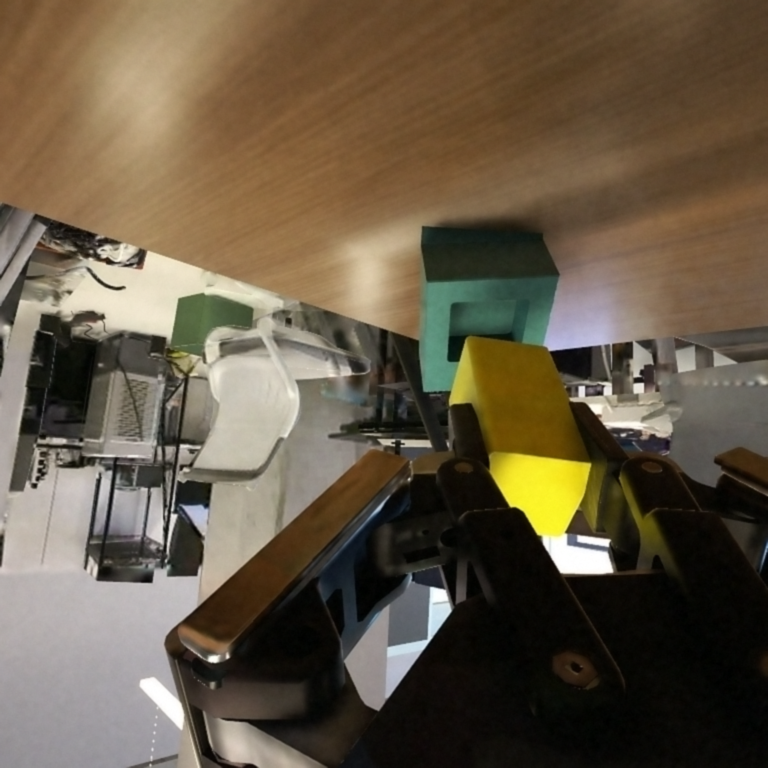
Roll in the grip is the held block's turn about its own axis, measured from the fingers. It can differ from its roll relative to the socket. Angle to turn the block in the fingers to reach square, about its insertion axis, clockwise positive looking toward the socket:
-10°
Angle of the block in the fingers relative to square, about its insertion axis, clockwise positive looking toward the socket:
+10°
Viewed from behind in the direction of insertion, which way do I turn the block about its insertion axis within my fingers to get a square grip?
Anticlockwise
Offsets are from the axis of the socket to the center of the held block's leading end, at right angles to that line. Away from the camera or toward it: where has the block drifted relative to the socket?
Toward it
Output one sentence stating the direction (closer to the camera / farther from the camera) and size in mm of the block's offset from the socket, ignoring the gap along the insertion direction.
The block is 4.9 mm closer to the camera.
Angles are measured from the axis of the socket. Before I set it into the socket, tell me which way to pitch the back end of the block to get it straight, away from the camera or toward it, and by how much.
Away from the camera by 10°
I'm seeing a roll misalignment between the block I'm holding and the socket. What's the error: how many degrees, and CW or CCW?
11° CW
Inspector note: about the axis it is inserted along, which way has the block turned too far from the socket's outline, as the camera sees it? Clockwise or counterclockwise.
clockwise
